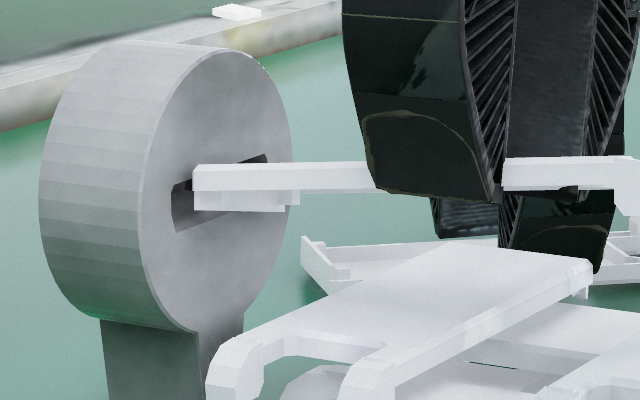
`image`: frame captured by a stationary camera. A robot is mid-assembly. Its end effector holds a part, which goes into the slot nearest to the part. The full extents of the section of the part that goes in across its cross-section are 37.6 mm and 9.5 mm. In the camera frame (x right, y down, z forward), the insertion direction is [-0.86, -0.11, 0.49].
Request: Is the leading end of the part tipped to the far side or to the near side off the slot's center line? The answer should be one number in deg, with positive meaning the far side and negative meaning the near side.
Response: 1
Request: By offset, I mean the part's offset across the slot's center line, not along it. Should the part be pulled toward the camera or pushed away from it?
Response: pulled
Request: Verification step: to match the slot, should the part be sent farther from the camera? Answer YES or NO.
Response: NO
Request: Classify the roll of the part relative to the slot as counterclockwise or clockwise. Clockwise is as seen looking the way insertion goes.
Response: clockwise
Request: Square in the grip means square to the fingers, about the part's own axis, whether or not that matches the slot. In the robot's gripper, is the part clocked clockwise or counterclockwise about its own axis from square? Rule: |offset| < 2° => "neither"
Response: neither
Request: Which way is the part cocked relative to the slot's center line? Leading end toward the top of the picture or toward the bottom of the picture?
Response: down
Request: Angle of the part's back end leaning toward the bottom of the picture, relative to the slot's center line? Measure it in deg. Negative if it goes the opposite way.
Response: -7
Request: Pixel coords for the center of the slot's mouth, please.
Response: [220, 192]
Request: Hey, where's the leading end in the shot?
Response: [237, 189]
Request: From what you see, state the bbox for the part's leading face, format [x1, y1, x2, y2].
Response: [189, 164, 283, 211]
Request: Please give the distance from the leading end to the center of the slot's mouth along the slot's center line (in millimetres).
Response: 3 mm
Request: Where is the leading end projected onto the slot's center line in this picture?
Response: [232, 193]
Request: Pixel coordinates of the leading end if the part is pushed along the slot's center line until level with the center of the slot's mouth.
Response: [226, 187]
